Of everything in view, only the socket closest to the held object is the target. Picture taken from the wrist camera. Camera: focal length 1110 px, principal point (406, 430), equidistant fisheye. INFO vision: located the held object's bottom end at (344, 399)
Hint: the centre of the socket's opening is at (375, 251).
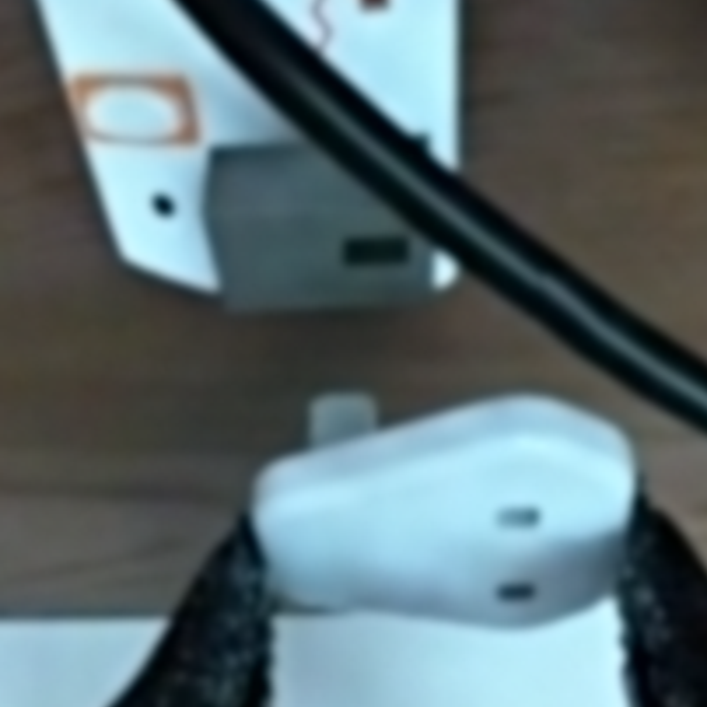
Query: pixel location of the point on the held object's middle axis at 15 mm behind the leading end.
(340, 492)
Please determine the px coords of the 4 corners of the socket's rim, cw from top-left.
(340, 238), (409, 235), (409, 263), (343, 266)
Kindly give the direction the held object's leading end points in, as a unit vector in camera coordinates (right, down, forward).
[0.00, -0.82, 0.58]
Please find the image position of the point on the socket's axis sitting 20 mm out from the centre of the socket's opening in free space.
(377, 351)
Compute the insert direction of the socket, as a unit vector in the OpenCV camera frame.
[-0.03, -0.84, 0.54]
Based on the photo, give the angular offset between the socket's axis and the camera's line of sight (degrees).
48.2
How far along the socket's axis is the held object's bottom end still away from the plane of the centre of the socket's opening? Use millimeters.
34 mm
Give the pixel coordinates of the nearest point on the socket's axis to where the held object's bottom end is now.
(379, 429)
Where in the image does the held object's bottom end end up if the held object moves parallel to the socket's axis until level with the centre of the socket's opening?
(344, 218)
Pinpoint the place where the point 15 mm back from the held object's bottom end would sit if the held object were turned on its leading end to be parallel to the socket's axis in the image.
(344, 495)
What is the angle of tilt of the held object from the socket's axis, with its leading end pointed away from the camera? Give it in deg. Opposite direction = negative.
2.8
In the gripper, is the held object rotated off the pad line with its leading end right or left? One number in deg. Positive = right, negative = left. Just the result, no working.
0.4
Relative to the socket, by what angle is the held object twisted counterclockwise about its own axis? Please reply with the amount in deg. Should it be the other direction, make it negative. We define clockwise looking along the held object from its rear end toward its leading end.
2.8
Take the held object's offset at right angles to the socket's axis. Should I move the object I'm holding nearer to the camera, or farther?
I should move it farther.
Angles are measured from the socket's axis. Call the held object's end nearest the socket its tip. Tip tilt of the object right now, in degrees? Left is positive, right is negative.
-2.1°
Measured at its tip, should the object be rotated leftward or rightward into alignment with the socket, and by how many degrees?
Leftward, 2.1°
